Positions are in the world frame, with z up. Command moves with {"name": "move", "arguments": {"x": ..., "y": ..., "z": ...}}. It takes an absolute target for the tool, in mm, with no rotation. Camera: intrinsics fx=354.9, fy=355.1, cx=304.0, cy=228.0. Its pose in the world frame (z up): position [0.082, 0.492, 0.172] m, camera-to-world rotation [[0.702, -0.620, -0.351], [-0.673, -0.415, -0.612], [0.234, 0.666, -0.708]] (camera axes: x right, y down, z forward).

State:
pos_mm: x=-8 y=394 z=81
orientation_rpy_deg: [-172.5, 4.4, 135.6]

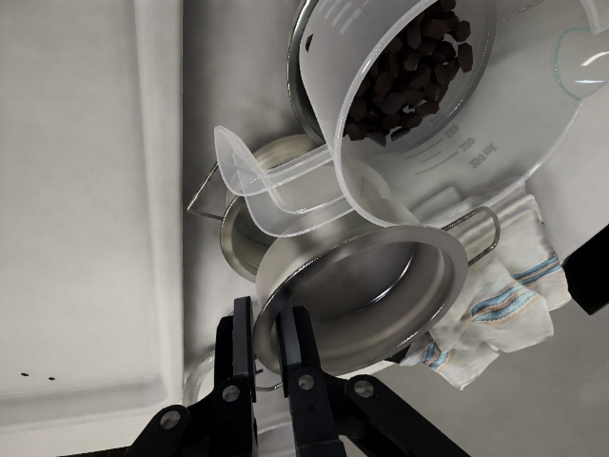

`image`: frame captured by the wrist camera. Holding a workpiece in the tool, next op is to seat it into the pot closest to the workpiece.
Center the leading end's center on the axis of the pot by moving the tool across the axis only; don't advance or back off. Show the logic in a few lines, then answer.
Now at x=-8 y=394 z=81
Move by x=-8 y=2 z=0
x: -8 - 8 = -16
y: 394 + 2 = 396
z: 81 + 0 = 81
So: {"name": "move", "arguments": {"x": -16, "y": 396, "z": 81}}
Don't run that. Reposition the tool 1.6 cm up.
{"name": "move", "arguments": {"x": -8, "y": 394, "z": 97}}
